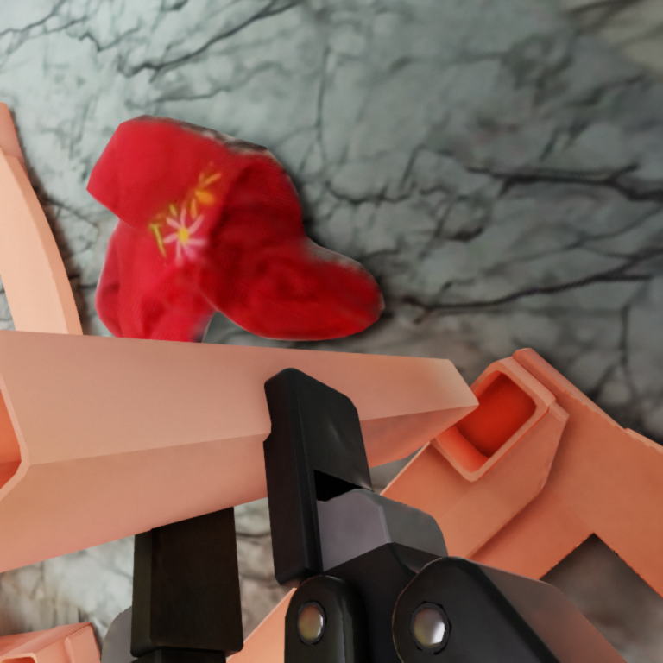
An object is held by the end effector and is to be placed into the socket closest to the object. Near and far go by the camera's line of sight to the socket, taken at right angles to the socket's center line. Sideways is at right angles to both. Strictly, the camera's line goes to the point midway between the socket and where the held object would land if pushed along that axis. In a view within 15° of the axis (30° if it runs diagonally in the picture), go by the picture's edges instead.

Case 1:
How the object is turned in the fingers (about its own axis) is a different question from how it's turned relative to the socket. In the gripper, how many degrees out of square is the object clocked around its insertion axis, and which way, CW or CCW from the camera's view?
6° CCW

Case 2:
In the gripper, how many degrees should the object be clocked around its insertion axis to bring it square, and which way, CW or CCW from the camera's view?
6° CW

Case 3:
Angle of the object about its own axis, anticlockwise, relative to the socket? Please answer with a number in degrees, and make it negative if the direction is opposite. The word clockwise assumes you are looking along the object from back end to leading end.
-11

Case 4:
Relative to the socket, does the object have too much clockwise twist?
Yes.

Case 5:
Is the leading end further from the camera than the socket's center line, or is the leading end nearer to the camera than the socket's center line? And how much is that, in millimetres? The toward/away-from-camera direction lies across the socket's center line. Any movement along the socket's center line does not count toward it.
13.1 mm further
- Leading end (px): (424, 409)
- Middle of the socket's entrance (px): (483, 422)
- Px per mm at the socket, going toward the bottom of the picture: 2.9
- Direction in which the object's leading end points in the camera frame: [0.53, 0.06, 0.85]
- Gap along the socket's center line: 11.2 mm
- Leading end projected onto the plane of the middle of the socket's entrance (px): (435, 405)
